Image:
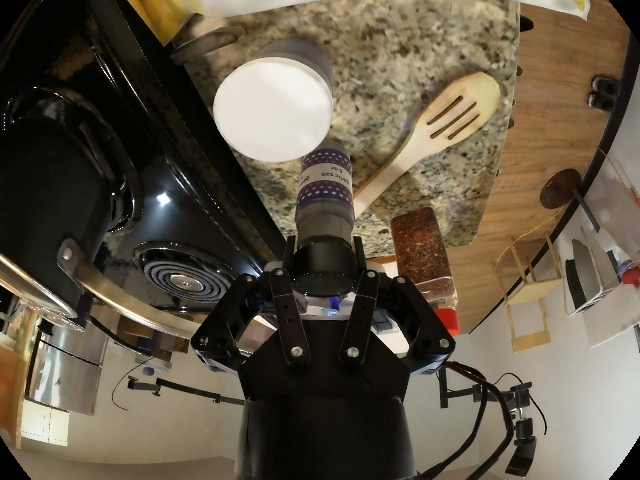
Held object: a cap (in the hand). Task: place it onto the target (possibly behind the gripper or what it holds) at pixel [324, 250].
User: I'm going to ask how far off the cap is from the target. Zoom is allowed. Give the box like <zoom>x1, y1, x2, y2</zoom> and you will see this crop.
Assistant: <zoom>270, 200, 380, 310</zoom>
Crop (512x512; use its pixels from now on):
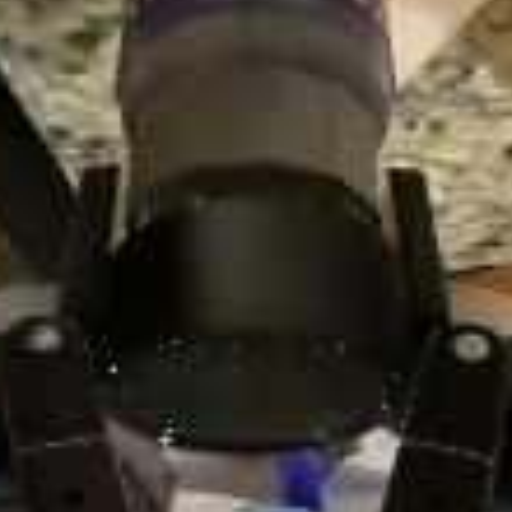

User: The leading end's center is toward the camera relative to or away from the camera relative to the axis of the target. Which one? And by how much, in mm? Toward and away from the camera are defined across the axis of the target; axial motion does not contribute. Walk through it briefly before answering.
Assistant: Leading end at x=257, y=275, target at x=254, y=237
Gap along the axis ≈ 5.8 mm
Pushed straight on, it lands at x=257, y=242
Its miss has a component of 5.6 px away from the camera
Scale that way ≈ 3.6 px/mm
Offset = 5.6 / 3.6 = 1.6 mm
Answer: Away, 1.6 mm

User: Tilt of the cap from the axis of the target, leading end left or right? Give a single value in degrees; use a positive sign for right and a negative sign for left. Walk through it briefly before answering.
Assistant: Leading end at x=257, y=275
20 mm back along its center line: x=254, y=397
If it were straight, that would be at x=253, y=396
The difference has a component of 0.8 px right
At about 7.1 px/mm, that's 0.8 / 7.1 = 0.1 mm
Its tail end leans asin(0.1 / 20) = 0° that way
Answer: 0

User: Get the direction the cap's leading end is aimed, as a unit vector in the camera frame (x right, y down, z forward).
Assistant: [0.03, -0.83, 0.56]

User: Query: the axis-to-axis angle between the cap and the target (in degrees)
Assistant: 2°
